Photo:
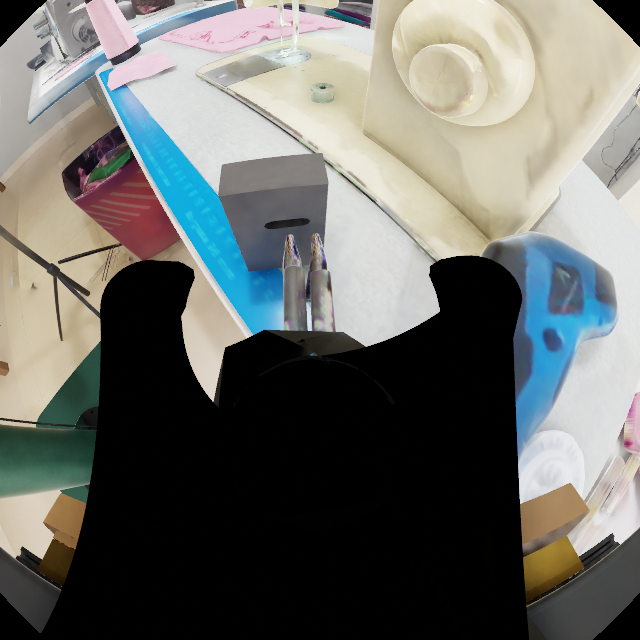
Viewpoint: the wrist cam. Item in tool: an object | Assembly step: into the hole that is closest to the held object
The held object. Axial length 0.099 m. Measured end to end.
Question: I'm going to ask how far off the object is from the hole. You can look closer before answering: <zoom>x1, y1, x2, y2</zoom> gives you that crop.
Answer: <zoom>200, 190, 380, 370</zoom>
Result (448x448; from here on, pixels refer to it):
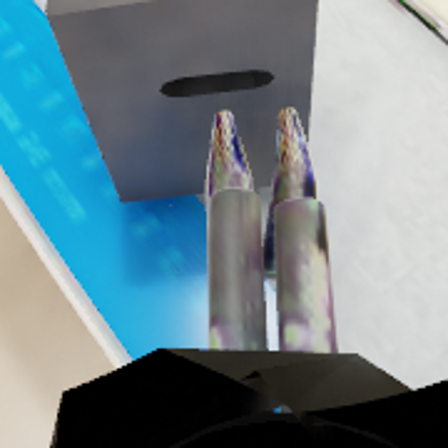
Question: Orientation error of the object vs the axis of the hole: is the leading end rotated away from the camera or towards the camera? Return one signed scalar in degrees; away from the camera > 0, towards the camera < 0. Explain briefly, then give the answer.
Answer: If it were straight, the object would be seen about 55° from end-on
It's seen about 53° from end-on
Its back end leans 55 - 53 = 2° towards the camera, so its leading end points away from the camera
So: +2
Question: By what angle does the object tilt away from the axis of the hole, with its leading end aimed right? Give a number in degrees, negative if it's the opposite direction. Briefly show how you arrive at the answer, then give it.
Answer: Leading end at (255, 109)
30 mm back along its center line: (262, 287)
If it were straight, that would be at (277, 288)
The difference has a component of 14.3 px left
At about 7.28 px/mm, that's 14.3 / 7.28 = 2.0 mm
Its back end leans asin(2.0 / 30) = 4° that way, so its leading end points right
So: +4
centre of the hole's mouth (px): (217, 83)
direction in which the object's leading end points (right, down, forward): [-0.06, -0.94, 0.33]
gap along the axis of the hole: 6.0 mm
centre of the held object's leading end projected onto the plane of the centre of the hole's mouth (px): (252, 79)
